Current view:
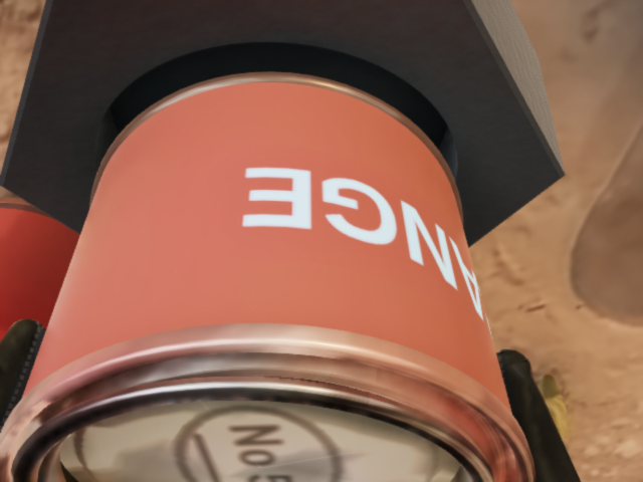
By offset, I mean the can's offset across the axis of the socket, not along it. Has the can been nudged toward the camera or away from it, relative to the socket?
Toward it

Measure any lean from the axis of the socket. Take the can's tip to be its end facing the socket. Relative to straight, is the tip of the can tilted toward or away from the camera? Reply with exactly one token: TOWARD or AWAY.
AWAY

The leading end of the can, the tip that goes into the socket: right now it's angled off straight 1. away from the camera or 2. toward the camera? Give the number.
1

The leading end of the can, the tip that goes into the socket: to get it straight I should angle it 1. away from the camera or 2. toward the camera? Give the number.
2
